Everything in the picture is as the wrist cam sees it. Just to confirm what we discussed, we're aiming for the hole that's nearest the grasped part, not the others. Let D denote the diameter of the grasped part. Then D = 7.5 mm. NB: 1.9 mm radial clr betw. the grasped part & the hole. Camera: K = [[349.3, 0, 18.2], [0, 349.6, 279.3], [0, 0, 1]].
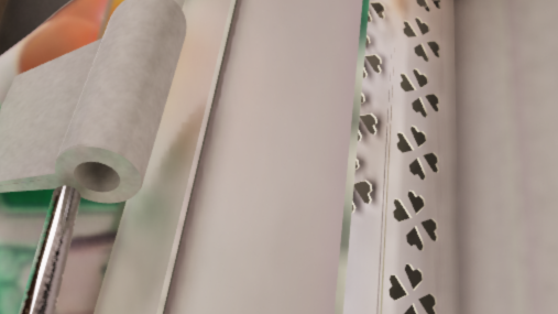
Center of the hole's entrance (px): (96,177)
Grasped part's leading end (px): (66,196)
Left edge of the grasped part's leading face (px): (52,193)
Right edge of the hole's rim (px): (119,185)
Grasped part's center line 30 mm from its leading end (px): (41,292)
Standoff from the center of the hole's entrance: 2.5 mm
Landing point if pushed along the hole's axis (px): (69,188)
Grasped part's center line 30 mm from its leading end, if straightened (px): (29,300)
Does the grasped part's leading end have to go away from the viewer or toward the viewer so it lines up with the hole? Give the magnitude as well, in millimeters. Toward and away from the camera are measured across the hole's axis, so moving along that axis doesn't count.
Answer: Toward, 8.3 mm
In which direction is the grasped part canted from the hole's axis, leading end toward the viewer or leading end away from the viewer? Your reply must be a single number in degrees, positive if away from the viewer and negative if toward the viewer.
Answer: 14
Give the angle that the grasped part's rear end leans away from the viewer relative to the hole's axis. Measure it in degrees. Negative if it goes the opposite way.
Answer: -14
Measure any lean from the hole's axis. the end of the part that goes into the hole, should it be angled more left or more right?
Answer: right
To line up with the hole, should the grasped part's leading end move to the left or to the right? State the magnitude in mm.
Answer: Right, 5.5 mm
